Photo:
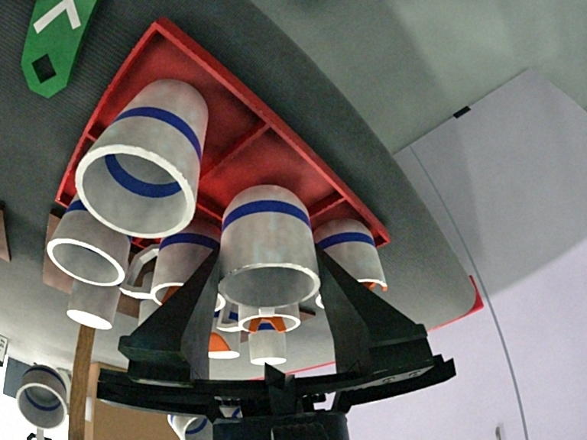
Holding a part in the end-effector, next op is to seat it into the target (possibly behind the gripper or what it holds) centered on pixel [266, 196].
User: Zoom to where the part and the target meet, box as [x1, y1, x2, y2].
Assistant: [90, 50, 360, 320]
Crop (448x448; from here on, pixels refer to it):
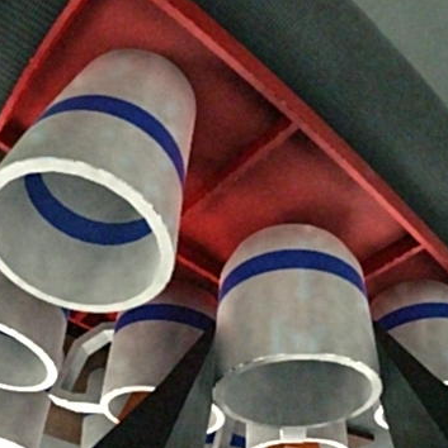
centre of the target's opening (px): [292, 243]
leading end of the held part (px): [290, 267]
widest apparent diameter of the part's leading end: 121 px
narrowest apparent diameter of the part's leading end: 82 px
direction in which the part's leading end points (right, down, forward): [-0.10, -0.76, 0.64]
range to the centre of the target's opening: 18.5 cm
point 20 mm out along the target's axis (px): [294, 282]
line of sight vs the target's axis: 46°
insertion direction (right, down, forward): [-0.09, -0.77, 0.63]
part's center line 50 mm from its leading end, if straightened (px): [295, 377]
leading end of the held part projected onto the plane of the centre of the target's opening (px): [290, 258]

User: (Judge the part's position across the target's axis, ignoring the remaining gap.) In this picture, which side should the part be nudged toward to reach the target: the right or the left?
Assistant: It should be nudged toward the right.

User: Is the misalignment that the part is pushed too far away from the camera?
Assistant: Yes

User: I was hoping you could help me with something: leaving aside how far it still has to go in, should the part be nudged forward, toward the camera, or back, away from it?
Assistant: forward
